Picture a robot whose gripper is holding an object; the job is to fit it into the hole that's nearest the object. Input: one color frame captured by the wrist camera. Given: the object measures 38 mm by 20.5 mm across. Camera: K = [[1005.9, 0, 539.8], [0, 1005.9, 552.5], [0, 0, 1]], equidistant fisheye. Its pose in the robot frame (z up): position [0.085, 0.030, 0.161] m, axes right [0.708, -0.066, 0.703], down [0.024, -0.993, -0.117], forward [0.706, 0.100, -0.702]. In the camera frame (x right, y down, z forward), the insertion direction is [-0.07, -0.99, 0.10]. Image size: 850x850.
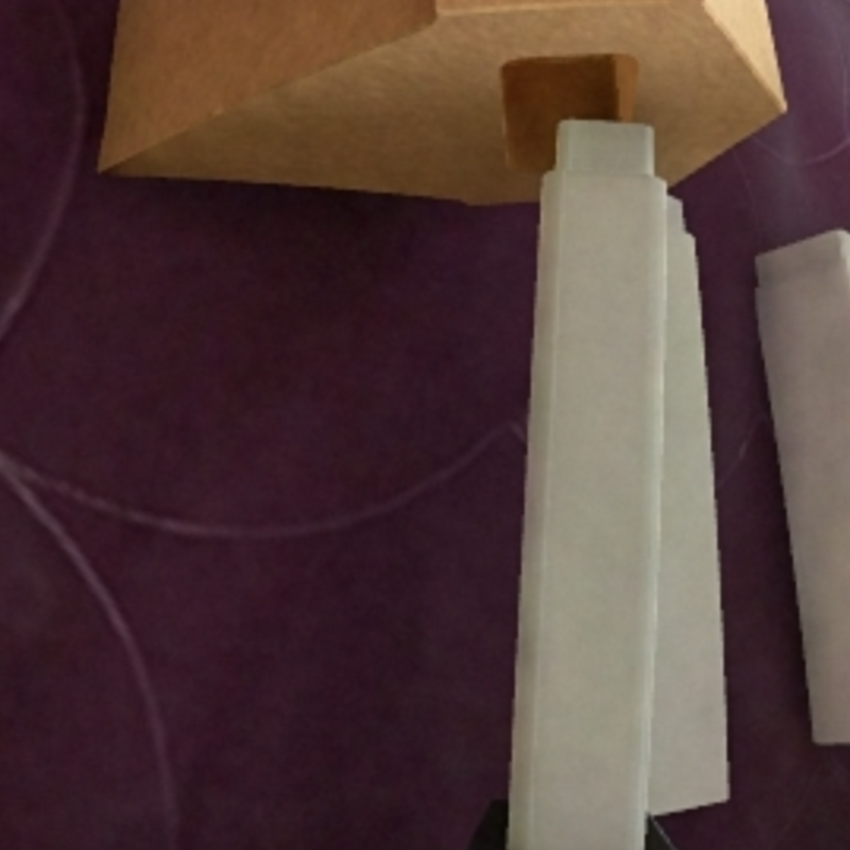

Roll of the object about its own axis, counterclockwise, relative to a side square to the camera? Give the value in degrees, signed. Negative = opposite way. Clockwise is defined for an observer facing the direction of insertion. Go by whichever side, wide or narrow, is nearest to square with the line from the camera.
-3
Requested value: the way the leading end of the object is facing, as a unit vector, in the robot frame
[0.09, 0.99, 0.07]
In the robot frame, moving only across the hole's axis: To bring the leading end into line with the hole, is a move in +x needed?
no
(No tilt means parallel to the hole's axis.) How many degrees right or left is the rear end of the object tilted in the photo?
7° left.
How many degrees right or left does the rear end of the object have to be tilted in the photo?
7° right.
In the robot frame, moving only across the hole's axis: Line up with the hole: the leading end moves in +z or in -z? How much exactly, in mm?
+z, 5.4 mm
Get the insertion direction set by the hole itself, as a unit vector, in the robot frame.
[0.00, 1.00, 0.00]
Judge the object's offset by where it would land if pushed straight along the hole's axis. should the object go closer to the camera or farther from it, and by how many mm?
closer to the camera, 14.1 mm
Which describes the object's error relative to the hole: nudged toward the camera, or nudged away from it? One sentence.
It's nudged away from the camera.
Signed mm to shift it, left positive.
4.9 mm
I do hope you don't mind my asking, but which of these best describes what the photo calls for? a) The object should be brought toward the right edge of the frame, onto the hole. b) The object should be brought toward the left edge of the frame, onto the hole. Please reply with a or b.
b
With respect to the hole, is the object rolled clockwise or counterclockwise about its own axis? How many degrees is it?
clockwise, 1°
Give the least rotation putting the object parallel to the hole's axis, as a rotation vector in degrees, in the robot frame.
[-4, 0, 5]
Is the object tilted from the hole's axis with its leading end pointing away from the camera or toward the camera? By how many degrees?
away, 1°
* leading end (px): (600, 167)
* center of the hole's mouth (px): (567, 118)
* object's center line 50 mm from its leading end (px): (590, 429)
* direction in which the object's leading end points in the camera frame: [0.05, -0.99, 0.11]
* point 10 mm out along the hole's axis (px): (572, 168)
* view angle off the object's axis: 62°
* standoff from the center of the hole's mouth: 3.0 mm
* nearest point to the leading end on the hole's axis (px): (569, 133)
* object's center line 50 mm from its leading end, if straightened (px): (624, 430)
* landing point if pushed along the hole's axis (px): (598, 153)
